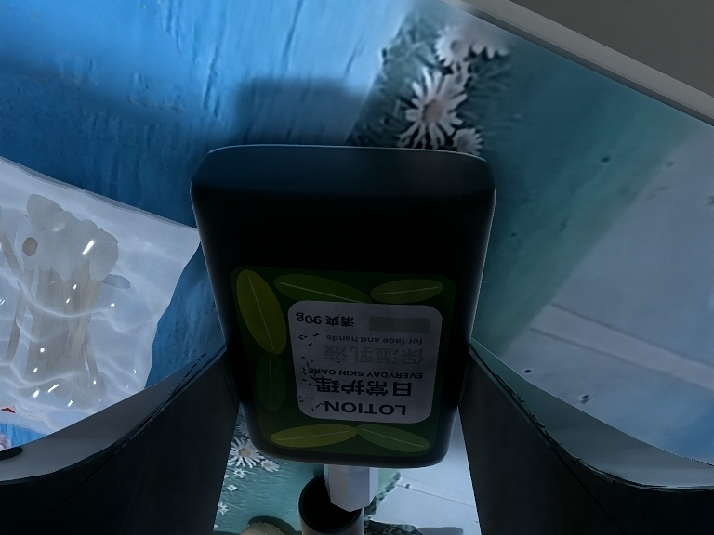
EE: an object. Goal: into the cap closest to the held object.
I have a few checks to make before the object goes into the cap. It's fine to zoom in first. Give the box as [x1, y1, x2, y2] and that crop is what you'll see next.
[240, 315, 460, 535]
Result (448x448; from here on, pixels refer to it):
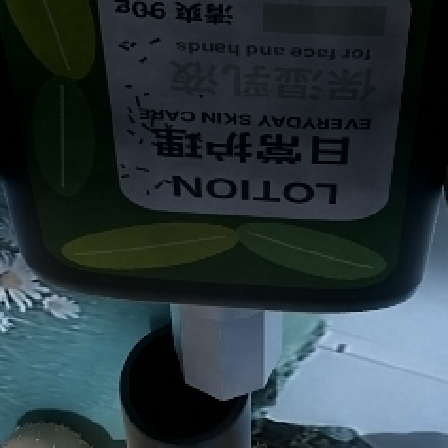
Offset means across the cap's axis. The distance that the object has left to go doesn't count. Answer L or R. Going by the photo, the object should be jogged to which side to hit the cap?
L
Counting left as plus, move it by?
7.0 mm
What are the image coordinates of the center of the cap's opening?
[184, 381]
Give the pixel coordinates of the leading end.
[227, 349]
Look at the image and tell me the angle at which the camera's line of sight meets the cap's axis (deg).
28
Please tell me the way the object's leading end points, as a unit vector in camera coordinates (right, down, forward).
[0.01, 0.77, 0.64]
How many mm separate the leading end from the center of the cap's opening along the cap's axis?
9.4 mm
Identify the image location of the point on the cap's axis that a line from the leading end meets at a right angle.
[182, 350]
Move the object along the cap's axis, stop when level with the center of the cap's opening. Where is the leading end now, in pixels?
[228, 379]
